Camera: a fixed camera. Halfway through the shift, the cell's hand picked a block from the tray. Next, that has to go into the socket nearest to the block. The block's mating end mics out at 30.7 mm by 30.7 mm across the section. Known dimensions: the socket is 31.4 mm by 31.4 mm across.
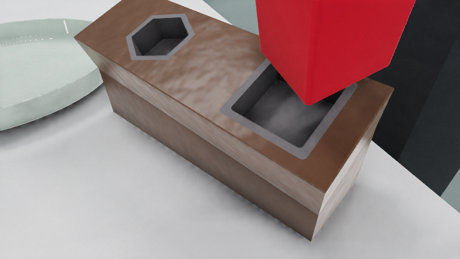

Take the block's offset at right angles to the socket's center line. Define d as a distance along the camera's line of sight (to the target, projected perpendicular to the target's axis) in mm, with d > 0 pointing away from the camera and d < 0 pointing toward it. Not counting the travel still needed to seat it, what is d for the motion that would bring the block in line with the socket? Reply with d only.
-7.2
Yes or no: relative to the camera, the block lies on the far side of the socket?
Yes
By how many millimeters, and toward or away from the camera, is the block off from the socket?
7.2 mm away from the camera.
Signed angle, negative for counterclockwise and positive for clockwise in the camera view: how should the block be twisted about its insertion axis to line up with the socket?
-25°
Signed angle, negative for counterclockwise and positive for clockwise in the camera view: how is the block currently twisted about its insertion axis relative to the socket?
25°
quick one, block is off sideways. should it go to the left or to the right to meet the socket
to the left
